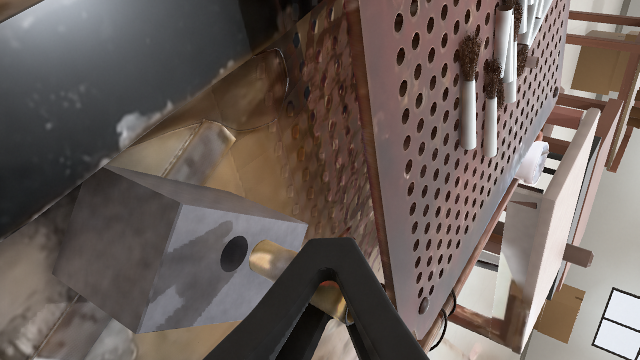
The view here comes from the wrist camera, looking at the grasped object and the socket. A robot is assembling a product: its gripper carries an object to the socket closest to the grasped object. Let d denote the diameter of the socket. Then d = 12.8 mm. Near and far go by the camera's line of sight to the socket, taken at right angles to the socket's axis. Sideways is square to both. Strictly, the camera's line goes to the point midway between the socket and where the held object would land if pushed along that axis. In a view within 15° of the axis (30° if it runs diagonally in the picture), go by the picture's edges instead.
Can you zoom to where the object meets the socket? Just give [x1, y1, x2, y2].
[200, 140, 390, 330]
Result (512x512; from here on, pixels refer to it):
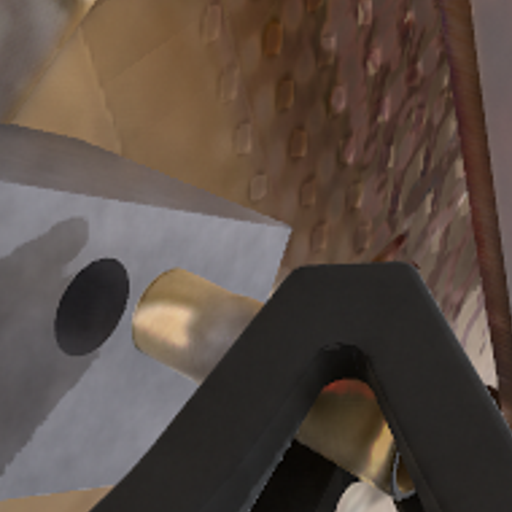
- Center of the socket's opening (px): [93, 307]
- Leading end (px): [160, 309]
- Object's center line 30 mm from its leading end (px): [364, 411]
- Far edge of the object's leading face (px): [182, 320]
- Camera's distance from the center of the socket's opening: 16.8 cm
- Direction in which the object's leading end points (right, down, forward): [-0.81, -0.30, 0.51]
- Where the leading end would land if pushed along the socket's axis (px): [112, 286]
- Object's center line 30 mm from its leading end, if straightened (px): [364, 408]

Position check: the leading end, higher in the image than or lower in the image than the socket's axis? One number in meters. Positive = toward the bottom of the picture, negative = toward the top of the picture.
-0.0033

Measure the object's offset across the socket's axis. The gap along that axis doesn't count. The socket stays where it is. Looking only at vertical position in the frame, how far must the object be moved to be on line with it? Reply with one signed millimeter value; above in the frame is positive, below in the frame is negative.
-3.3 mm

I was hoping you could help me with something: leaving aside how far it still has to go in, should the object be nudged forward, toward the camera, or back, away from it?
forward
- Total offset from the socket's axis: 0.0037 m
